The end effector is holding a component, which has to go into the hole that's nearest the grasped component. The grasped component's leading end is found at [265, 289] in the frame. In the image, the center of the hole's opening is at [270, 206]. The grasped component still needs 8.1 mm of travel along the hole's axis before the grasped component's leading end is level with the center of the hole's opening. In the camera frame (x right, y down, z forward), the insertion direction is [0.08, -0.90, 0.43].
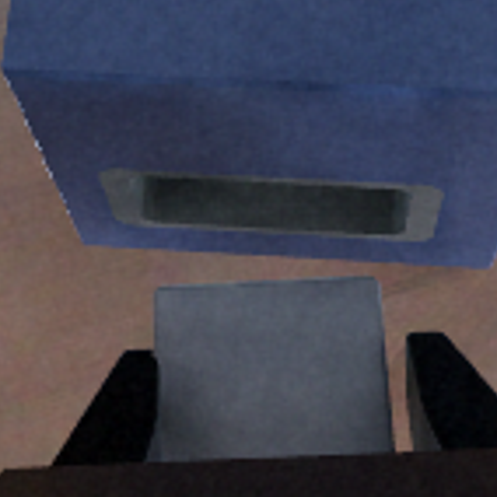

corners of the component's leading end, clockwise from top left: [150, 284], [379, 272], [375, 295], [159, 306]
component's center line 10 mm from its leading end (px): [271, 379]
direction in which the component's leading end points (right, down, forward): [-0.03, -0.91, 0.41]
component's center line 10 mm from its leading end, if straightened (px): [260, 379]
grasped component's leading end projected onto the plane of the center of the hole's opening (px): [269, 220]
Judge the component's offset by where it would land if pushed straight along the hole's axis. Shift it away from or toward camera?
Toward
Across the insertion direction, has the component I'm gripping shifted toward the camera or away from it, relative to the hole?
It has shifted away from the camera.
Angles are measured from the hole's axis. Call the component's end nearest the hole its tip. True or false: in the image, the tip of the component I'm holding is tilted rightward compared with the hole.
False
